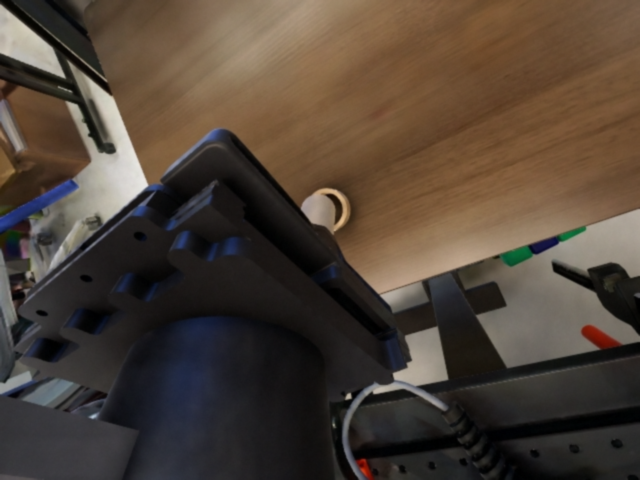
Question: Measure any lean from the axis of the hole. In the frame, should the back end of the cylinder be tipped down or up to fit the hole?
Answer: up

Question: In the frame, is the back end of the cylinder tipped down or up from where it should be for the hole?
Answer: down

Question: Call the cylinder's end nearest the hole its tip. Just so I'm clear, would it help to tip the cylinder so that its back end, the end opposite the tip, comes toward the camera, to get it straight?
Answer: No

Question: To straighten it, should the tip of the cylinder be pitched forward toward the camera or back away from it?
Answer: The tip should be pitched forward toward the camera.
